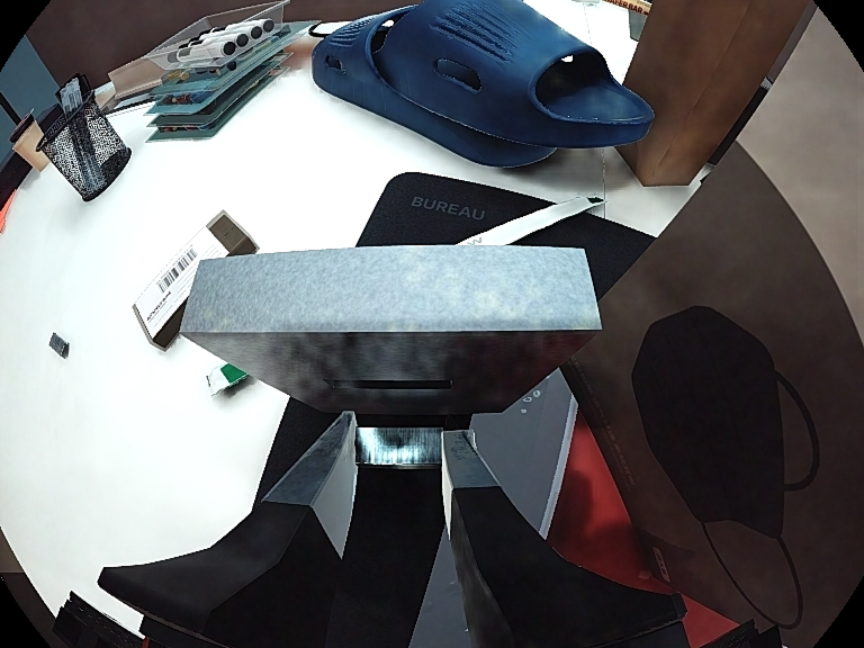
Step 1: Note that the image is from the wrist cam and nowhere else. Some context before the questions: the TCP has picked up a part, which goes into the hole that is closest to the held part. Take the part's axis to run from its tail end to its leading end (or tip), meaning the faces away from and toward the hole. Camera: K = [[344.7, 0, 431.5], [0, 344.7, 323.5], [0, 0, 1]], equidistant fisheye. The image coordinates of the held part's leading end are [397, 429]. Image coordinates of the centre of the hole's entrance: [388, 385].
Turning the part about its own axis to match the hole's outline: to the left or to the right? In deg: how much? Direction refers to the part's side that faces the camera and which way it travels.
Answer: 1 deg right
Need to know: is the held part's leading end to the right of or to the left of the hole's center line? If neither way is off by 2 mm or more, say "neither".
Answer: Right
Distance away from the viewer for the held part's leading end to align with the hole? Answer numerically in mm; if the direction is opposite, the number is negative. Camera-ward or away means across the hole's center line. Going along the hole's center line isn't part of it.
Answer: -20.9
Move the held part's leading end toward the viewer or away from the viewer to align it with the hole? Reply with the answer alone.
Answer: Toward
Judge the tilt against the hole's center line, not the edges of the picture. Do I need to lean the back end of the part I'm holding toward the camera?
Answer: No.
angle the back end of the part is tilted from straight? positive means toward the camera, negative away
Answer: +13°
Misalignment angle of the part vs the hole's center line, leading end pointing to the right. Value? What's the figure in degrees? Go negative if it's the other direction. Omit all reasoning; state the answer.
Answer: 1
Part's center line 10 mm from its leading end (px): [396, 459]
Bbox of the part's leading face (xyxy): [350, 425, 443, 431]
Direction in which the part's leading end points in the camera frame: [-0.01, -0.81, 0.58]
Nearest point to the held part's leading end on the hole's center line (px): [387, 422]
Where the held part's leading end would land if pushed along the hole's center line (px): [397, 398]
